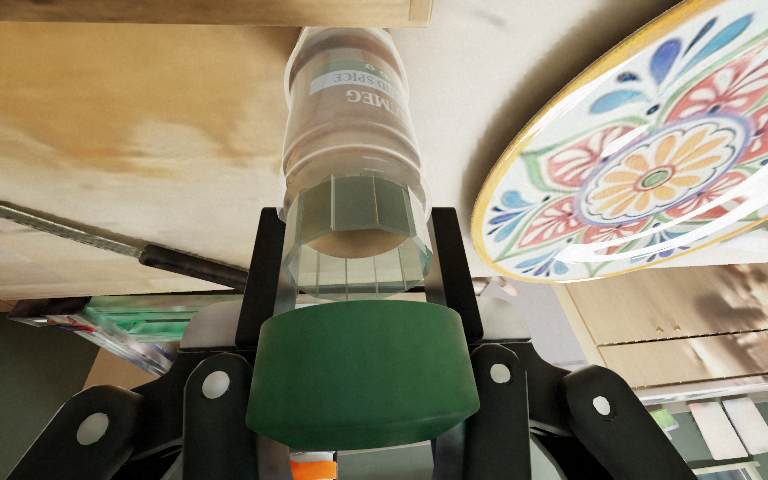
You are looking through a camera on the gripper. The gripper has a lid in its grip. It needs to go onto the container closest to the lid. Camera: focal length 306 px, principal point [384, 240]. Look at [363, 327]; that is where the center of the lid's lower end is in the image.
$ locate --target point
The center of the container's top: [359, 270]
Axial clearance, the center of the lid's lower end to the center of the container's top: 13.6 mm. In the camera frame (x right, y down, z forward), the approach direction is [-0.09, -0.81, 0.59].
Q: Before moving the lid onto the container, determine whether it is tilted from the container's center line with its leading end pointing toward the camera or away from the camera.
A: Toward

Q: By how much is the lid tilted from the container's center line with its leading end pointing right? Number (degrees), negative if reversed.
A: 1
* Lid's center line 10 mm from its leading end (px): [365, 380]
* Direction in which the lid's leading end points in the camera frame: [-0.06, -0.88, 0.46]
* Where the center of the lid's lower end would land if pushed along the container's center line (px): [360, 270]
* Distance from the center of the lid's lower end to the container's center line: 0.2 mm
